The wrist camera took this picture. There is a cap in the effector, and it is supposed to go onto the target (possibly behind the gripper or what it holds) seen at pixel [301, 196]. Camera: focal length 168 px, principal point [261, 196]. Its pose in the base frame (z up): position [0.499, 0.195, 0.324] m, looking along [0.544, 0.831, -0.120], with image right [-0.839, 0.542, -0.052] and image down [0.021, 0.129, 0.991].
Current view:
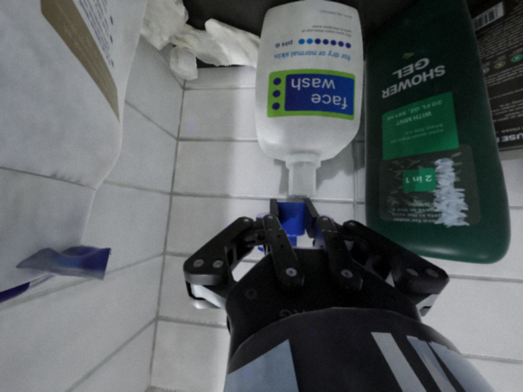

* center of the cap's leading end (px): [290, 202]
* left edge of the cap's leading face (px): [275, 201]
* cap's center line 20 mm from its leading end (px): [290, 222]
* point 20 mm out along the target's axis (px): [301, 217]
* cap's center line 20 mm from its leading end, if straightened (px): [289, 222]
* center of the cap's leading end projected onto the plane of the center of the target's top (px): [290, 197]
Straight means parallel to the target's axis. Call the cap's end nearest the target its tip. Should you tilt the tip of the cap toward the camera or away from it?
away
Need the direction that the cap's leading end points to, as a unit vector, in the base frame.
[-0.02, -0.08, -1.00]
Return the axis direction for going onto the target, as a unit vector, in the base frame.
[0.00, 0.00, -1.00]
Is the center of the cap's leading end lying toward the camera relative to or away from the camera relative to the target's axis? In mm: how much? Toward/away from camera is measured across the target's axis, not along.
Hard to tell from this view: somewhere between 0.0 mm and 30.0 mm away. A closer look or another angle would help.
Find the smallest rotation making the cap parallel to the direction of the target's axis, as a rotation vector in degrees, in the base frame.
[5, -1, 0]
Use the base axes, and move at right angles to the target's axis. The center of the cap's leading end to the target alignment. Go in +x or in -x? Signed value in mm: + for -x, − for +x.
+12.6
